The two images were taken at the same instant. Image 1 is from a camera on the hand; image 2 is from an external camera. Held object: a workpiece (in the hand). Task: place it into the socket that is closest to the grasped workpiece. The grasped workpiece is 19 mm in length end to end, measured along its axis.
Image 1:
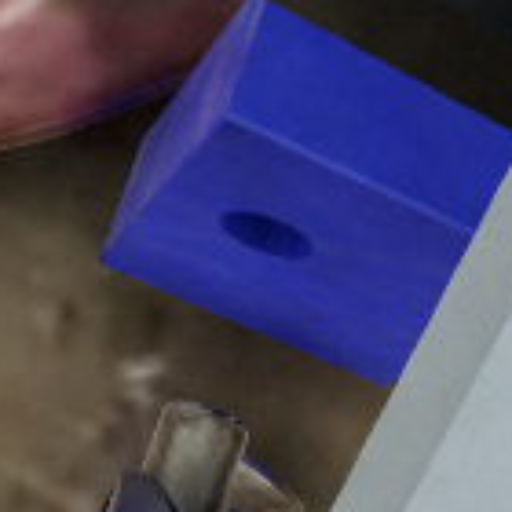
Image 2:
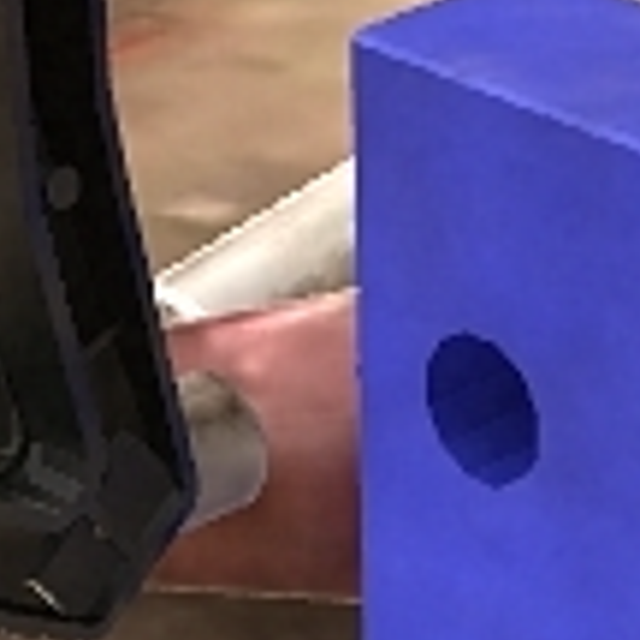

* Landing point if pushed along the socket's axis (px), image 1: (278, 218)
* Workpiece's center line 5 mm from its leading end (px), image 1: (193, 457)
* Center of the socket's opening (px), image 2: (481, 411)
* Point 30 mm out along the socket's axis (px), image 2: (178, 550)
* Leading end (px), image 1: (208, 415)
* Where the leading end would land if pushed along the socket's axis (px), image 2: (473, 325)
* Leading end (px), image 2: (225, 435)
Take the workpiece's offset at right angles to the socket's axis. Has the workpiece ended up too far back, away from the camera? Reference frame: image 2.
No
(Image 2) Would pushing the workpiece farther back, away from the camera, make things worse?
No
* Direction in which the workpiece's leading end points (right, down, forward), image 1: [0.32, -0.93, 0.16]
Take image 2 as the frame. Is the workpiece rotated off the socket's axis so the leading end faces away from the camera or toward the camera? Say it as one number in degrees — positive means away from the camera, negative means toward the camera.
0
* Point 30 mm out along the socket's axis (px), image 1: (183, 469)
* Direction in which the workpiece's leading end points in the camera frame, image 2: [0.72, -0.40, 0.57]
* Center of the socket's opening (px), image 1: (266, 235)
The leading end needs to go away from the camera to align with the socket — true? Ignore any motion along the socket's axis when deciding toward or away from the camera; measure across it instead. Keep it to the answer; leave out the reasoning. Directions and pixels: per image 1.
Yes
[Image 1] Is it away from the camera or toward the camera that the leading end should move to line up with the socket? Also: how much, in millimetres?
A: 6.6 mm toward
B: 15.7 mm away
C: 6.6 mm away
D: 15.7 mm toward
C
